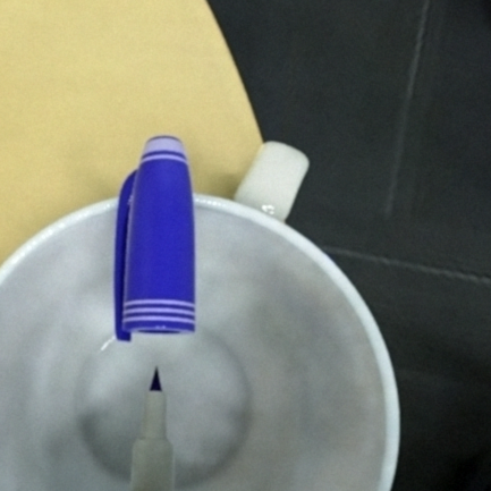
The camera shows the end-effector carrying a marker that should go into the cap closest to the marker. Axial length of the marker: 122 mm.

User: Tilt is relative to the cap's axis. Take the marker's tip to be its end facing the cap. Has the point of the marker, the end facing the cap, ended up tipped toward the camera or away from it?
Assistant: Away from it
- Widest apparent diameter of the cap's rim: 44 px
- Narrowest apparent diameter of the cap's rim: 4 px
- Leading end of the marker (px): (156, 364)
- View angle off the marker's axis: 72 degrees
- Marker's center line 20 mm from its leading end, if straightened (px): (154, 442)
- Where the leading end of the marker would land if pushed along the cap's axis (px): (157, 333)
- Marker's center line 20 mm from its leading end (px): (154, 441)
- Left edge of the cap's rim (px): (136, 331)
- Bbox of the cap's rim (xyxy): [136, 329, 180, 333]
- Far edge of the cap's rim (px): (158, 333)
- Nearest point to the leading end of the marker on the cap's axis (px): (158, 363)

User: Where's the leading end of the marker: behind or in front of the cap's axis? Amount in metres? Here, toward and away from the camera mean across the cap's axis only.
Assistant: Unclear from this view: somewhere between 0.0040 m in front and 0.0090 m behind. I'd look again from closer, or from another side.
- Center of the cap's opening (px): (158, 331)
